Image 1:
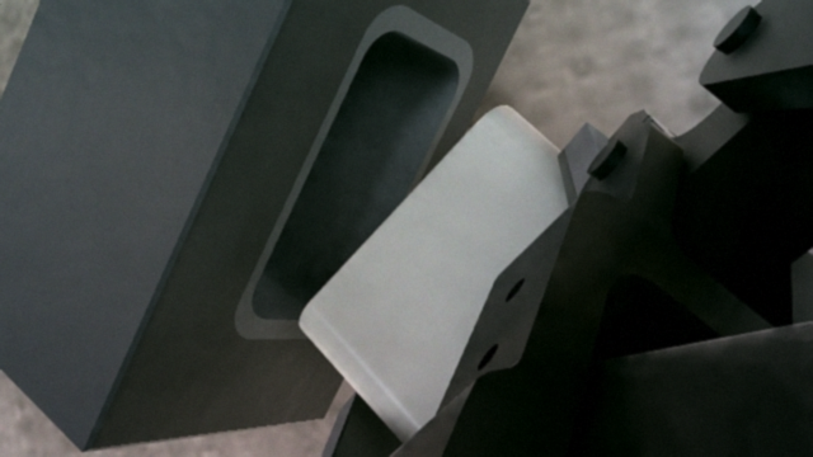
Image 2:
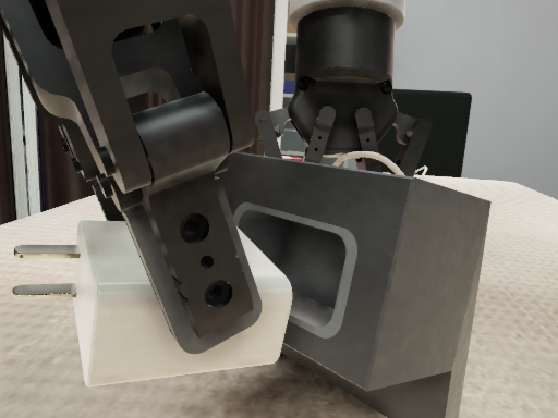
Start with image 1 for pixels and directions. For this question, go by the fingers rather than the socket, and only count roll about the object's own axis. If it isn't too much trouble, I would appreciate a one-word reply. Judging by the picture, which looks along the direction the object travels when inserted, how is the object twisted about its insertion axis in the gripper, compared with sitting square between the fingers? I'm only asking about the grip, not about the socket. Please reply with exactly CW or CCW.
CW

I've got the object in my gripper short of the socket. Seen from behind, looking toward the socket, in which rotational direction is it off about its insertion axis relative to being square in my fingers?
Clockwise

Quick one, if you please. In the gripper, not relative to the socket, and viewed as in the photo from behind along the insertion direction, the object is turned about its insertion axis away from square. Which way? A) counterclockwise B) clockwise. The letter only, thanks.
B

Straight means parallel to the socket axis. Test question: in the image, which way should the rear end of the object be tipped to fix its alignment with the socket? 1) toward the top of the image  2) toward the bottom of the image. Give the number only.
1

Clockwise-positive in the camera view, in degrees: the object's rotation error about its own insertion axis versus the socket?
10.8°

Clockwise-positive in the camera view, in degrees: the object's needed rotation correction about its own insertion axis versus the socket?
-10.8°

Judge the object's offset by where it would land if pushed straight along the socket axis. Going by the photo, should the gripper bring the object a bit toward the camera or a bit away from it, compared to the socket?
A bit toward the camera, 9.2 mm.

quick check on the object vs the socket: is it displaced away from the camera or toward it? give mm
away from the camera, 9.2 mm

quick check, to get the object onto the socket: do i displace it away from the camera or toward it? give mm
toward the camera, 9.2 mm

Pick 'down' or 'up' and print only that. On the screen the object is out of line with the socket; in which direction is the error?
down

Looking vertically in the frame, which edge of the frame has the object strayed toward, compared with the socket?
The bottom edge

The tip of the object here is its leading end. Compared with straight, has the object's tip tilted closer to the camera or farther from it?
Closer to the camera.

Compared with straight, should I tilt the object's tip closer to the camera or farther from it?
Farther from the camera.

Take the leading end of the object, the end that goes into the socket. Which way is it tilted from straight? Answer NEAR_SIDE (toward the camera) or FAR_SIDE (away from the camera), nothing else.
NEAR_SIDE
